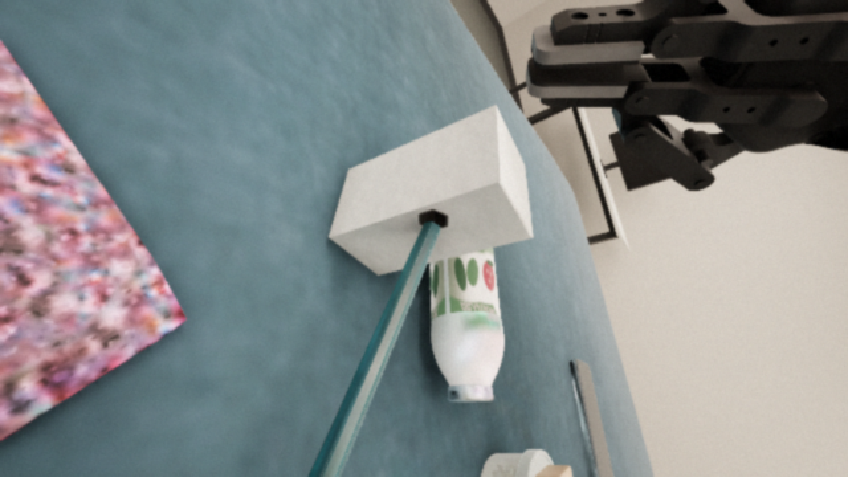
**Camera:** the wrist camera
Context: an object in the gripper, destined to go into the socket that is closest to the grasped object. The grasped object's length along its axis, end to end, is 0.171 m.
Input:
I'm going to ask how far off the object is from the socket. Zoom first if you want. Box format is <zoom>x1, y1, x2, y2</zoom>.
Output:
<zoom>340, 160, 480, 300</zoom>
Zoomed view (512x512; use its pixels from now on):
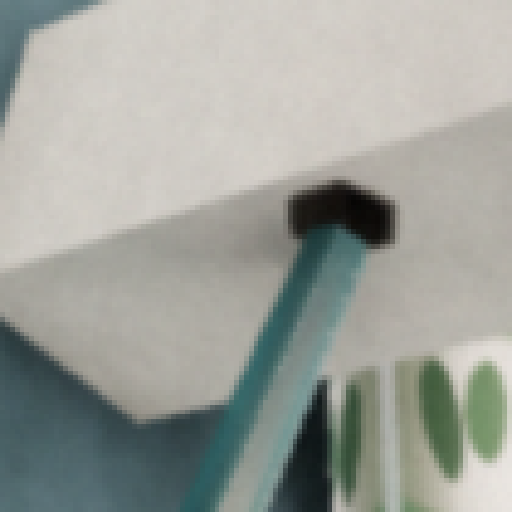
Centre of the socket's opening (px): [342, 220]
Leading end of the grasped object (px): [337, 246]
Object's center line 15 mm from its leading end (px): [292, 351]
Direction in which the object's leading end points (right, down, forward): [0.31, -0.71, 0.63]
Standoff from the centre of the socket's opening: 1.6 mm
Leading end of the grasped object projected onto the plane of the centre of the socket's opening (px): [338, 234]
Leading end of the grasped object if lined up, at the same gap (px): [341, 232]
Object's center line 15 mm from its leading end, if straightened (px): [326, 365]
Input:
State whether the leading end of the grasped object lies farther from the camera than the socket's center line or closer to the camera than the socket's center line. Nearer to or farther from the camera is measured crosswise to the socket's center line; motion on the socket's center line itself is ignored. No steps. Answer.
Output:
Farther
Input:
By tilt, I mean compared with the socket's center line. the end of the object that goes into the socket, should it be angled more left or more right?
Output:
left
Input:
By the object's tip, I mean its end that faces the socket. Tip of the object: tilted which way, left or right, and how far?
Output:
14° to the right
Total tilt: 15°
